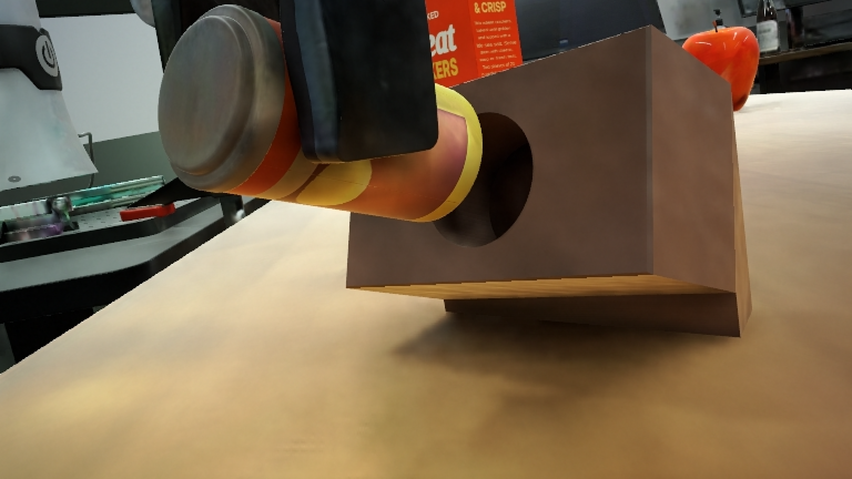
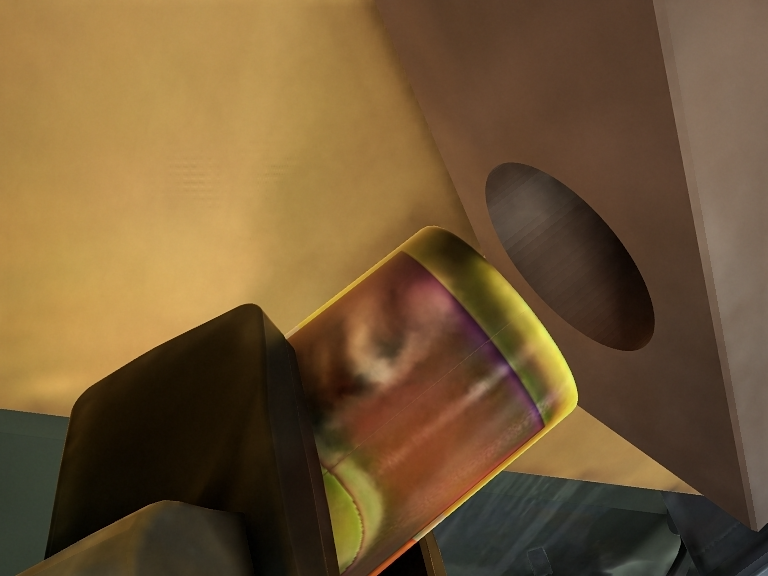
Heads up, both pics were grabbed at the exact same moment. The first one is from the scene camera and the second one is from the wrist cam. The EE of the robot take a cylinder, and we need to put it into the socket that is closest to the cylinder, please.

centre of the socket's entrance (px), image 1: x=476, y=179
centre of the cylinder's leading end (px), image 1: x=429, y=155
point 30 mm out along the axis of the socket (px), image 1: x=365, y=145
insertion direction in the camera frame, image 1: [0.70, 0.14, 0.70]
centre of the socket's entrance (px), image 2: x=562, y=259
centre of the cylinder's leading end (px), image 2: x=499, y=314
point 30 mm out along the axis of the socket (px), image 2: x=372, y=411
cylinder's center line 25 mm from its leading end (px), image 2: x=329, y=451
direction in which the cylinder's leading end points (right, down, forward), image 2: [0.78, -0.61, 0.11]
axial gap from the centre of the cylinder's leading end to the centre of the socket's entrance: 11.8 mm
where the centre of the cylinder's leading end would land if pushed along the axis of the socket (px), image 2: x=573, y=255
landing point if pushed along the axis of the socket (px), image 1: x=469, y=168

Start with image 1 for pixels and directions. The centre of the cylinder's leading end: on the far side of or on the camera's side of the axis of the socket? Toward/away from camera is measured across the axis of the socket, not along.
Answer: far side

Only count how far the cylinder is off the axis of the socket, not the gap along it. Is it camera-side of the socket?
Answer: No.

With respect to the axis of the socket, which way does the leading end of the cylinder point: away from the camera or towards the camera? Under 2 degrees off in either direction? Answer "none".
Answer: away

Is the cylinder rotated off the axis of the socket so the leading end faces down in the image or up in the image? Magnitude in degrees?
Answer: up, 2 degrees

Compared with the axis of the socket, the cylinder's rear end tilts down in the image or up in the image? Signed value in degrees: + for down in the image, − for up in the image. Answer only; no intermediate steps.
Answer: 2
